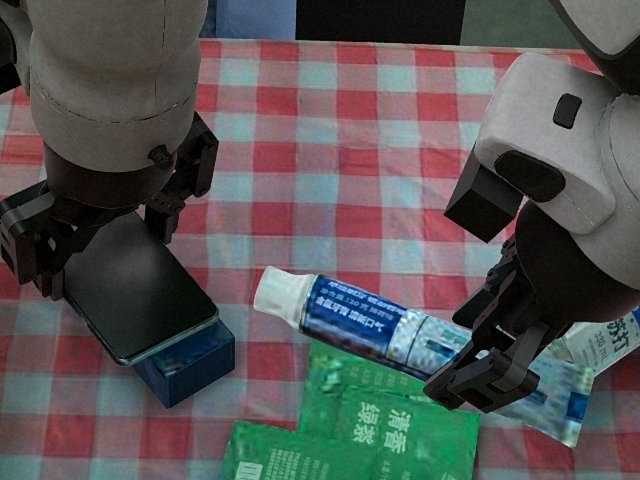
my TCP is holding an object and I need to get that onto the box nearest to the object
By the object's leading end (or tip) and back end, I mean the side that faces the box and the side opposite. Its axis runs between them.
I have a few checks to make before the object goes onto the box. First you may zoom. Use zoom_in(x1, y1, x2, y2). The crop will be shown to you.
zoom_in(0, 120, 340, 460)
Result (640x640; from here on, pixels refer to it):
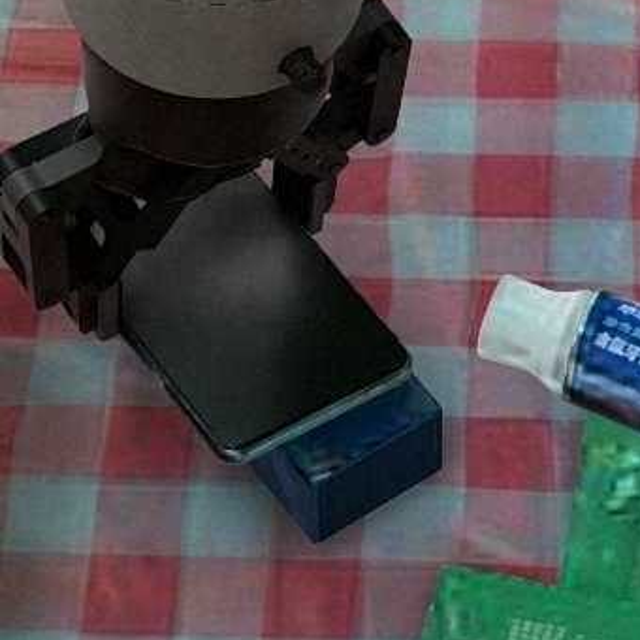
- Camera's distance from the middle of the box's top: 101.2 cm
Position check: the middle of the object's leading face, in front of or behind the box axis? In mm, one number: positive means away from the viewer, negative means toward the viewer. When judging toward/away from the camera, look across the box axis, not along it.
-4.8
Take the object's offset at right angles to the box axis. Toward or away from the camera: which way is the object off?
Toward the camera
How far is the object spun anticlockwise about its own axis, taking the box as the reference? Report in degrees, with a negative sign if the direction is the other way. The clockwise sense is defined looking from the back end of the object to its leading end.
-1
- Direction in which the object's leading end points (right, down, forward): [-0.02, 0.66, 0.75]
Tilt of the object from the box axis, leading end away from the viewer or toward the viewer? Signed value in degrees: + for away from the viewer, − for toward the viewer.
-1
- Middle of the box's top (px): [252, 292]
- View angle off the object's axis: 41°
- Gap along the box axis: 20.6 mm
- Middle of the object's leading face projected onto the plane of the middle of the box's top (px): [204, 307]
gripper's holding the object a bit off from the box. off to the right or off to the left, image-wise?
to the left
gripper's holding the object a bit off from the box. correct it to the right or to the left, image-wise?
to the right
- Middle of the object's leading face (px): [199, 269]
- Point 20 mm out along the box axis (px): [249, 254]
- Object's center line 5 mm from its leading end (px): [198, 259]
